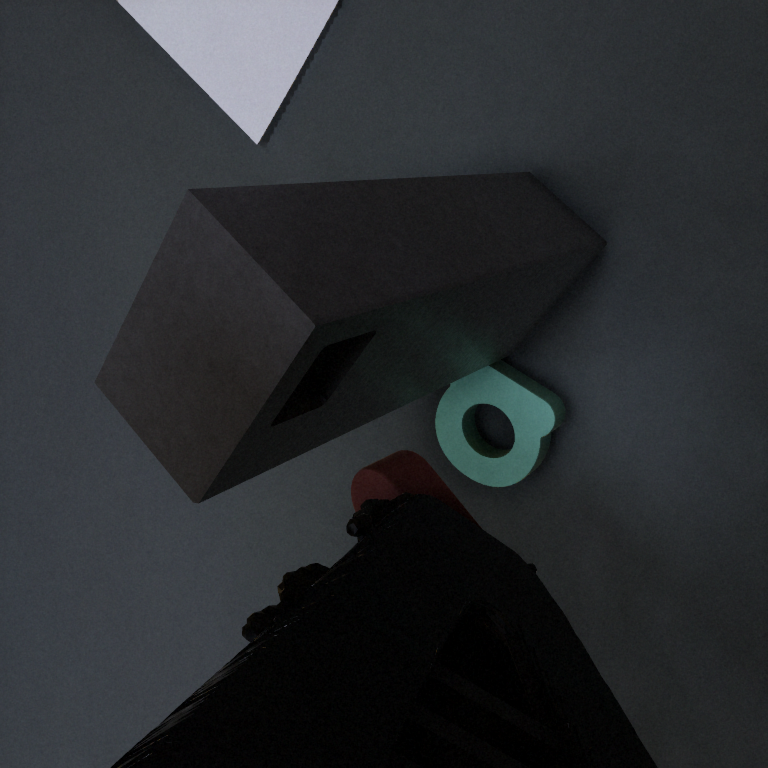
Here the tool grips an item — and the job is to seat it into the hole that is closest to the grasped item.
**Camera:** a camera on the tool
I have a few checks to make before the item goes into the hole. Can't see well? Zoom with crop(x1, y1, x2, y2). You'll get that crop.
crop(180, 210, 460, 490)
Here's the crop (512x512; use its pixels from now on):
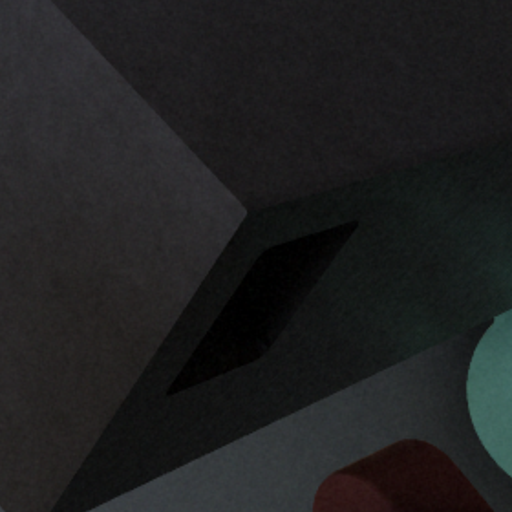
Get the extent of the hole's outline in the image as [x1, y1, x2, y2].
[161, 217, 363, 399]
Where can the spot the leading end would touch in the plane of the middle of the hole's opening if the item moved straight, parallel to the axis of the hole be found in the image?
(232, 335)
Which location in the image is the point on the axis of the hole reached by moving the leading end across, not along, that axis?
(384, 439)
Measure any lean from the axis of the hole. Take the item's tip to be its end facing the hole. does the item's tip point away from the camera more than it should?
yes
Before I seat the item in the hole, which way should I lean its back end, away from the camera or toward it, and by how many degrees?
Away from the camera, by 6 degrees.
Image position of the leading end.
(352, 468)
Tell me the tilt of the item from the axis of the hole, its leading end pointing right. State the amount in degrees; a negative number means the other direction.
4
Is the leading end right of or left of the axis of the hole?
left
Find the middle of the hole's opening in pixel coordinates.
(263, 307)
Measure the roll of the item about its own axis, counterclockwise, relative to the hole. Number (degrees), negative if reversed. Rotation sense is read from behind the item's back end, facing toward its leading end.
14
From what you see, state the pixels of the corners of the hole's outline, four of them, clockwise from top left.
(263, 249), (363, 217), (263, 357), (161, 399)
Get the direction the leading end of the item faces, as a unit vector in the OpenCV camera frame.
[-0.60, -0.72, 0.35]
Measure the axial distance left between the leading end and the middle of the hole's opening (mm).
12
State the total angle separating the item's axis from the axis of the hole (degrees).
7
